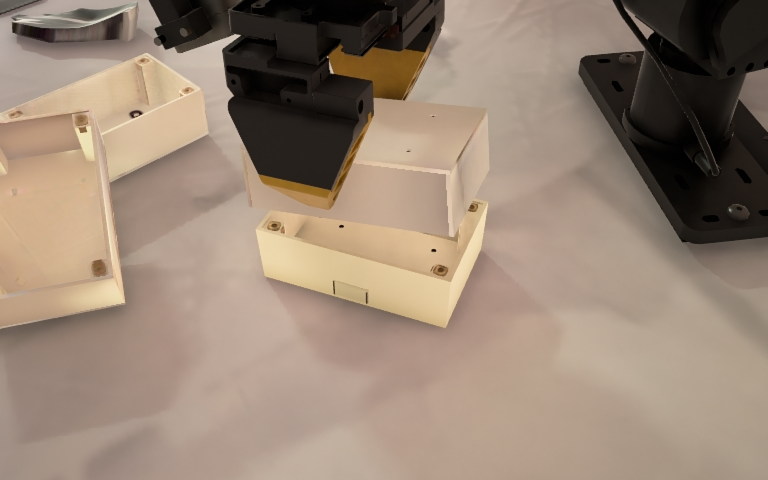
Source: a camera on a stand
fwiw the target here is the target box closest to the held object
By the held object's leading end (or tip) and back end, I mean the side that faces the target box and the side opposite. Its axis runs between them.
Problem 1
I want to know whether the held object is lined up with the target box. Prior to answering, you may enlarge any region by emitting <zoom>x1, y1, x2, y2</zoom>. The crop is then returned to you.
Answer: <zoom>150, 20, 540, 410</zoom>
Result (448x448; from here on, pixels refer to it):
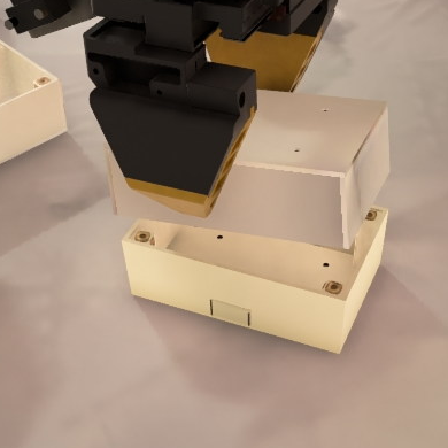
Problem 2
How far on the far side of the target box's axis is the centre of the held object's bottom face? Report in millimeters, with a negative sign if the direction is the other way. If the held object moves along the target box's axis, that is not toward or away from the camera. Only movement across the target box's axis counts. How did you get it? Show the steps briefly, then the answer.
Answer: Leading end at [254, 192], target box at [257, 224]
Gap along the axis ≈ 21.9 mm
Pushed straight on, it lands at [254, 228]
Its miss has a component of 4.2 px towards the camera
Scale that way ≈ 1.37 px/mm
Offset = 4.2 / 1.37 = 3.1 mm
Answer: -3.1
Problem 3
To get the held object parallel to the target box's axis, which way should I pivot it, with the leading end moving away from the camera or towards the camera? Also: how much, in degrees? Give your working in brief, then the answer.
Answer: If it were straight, the held object would be seen about 51° from end-on
It's seen about 60° from end-on
Its back end leans 60 - 51 = 9° away from the camera, so its leading end points towards the camera
Answer: away, 9 degrees
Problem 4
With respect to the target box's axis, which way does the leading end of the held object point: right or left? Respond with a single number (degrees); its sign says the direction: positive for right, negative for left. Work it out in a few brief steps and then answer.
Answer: Leading end at [254, 192]
30 mm back along its center line: [249, 133]
If it were straight, that would be at [253, 138]
The difference has a component of 4.3 px left
At about 2.28 px/mm, that's 4.3 / 2.28 = 1.9 mm
Its back end leans asin(1.9 / 30) = 4° that way, so its leading end points right
Answer: +4
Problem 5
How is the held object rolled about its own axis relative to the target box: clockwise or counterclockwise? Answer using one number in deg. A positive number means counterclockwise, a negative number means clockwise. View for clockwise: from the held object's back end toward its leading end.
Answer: +1
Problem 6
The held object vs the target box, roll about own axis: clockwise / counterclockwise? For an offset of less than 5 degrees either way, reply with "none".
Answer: none
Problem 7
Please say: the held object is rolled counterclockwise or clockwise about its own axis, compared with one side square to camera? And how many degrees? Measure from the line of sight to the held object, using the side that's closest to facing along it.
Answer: clockwise, 24 degrees
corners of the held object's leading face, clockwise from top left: [176, 146], [389, 171], [348, 249], [113, 214]
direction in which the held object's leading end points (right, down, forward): [0.07, 0.83, 0.56]
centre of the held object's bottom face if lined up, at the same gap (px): [256, 188]
